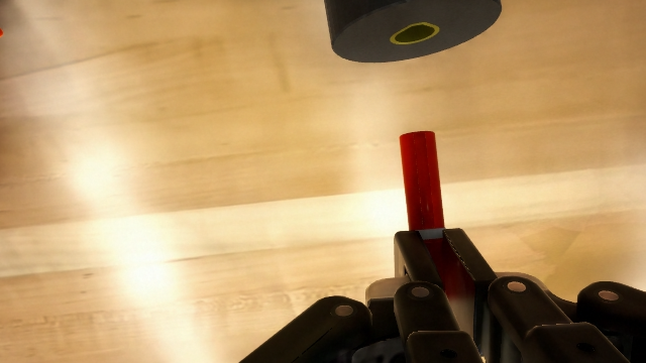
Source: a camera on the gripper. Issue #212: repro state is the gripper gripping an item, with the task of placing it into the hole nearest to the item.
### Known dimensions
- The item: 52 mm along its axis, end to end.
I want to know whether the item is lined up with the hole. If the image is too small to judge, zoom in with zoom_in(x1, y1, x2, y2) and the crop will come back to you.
zoom_in(260, 0, 580, 320)
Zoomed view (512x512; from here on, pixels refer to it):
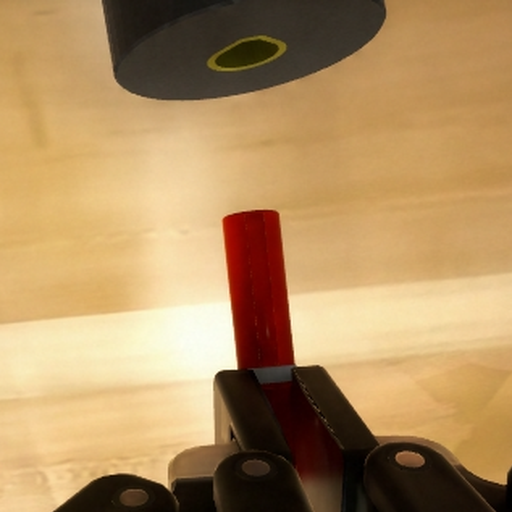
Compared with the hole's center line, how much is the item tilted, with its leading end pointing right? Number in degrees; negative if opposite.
4
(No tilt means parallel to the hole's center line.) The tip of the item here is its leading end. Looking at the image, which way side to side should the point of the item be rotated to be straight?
Left
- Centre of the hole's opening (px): (247, 54)
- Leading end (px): (250, 214)
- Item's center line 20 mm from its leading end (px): (261, 314)
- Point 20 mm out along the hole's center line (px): (264, 150)
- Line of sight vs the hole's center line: 71°
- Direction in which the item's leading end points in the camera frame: [-0.09, -0.99, 0.09]
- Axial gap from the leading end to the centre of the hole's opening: 32.2 mm
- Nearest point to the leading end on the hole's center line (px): (275, 209)
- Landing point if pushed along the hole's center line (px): (222, 59)
